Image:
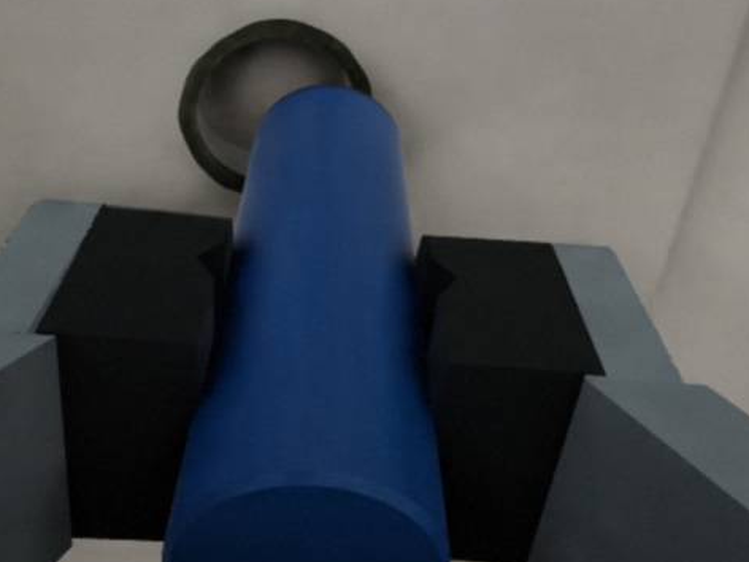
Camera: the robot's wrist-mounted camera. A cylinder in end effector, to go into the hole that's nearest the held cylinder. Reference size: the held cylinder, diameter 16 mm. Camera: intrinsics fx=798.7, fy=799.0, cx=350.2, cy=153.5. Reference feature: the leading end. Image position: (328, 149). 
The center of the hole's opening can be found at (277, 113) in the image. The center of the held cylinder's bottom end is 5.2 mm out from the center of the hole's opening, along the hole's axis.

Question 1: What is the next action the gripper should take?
Tilt the cylinder's tail end 10.3° right, pivoting on its leading end. Move the cylinder 4 mm left and 3 mm closer to the camera. Then slide it straight in.
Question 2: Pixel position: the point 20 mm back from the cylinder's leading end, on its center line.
(322, 260)
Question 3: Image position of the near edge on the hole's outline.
(255, 40)
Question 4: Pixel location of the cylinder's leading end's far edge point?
(344, 210)
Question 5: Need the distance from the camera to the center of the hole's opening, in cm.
9.0 cm
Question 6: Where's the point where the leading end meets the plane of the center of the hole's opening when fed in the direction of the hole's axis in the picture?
(321, 129)
